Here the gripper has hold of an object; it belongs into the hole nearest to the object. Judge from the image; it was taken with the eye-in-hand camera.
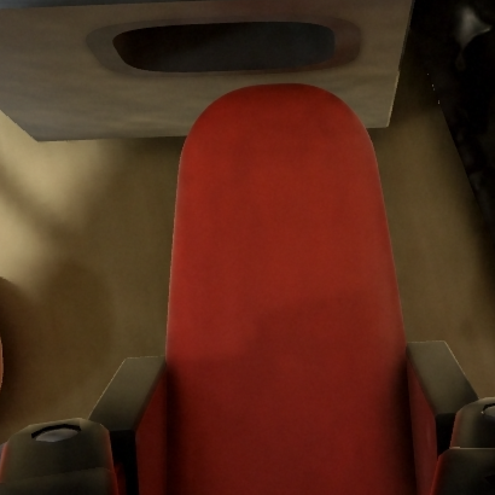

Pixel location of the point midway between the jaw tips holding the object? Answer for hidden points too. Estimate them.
(290, 405)
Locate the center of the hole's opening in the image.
(226, 48)
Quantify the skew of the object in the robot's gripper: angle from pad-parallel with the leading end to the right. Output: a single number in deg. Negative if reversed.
0
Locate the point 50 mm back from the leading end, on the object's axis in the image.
(287, 374)
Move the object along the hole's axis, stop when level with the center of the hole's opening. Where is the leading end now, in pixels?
(274, 58)
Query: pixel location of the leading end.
(275, 94)
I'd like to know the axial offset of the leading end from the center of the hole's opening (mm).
7 mm
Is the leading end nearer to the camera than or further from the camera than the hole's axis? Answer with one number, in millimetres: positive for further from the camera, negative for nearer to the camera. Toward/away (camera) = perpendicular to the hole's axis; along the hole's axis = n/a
5
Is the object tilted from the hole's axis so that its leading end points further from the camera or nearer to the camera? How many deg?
further, 6°
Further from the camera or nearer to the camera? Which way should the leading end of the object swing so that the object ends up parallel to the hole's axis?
nearer
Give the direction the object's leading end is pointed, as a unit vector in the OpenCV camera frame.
[-0.06, -0.95, 0.31]
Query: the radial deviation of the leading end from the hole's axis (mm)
10 mm
